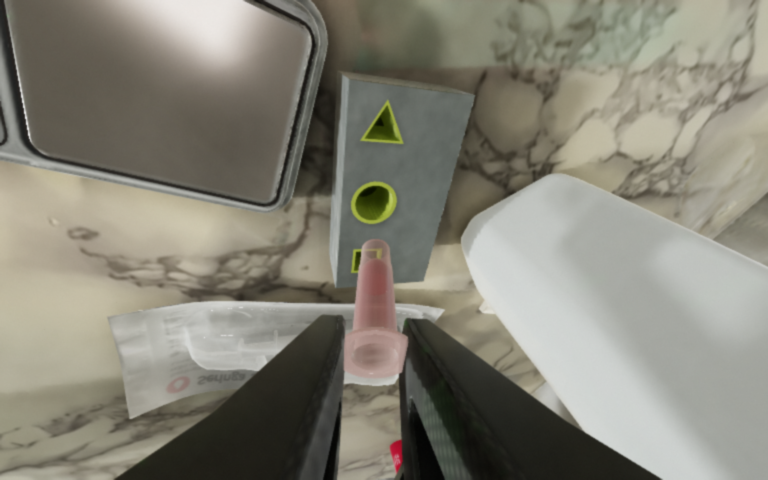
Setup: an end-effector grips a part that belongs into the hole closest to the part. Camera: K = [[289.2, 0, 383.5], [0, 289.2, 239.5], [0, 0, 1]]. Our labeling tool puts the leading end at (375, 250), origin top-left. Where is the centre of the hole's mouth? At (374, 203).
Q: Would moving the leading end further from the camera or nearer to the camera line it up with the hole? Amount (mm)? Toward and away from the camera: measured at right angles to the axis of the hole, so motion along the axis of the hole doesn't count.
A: Nearer, 2.2 mm
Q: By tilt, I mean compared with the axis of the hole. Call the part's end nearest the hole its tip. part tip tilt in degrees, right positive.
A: 13
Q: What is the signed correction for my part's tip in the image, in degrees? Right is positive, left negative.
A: -13°
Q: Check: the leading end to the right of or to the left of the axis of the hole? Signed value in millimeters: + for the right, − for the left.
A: -5.4
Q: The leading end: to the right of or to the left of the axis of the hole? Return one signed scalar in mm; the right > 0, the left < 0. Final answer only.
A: -5.4
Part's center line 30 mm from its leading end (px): (374, 345)
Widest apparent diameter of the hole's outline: 38 px
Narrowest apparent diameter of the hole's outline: 33 px
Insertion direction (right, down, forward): [-0.26, -0.55, 0.79]
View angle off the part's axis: 38°
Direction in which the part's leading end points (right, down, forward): [-0.02, -0.58, 0.81]
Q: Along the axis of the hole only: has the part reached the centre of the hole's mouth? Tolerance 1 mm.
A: No
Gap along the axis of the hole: 19.9 mm
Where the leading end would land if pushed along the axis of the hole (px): (361, 215)
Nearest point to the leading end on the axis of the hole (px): (390, 236)
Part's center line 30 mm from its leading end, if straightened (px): (411, 339)
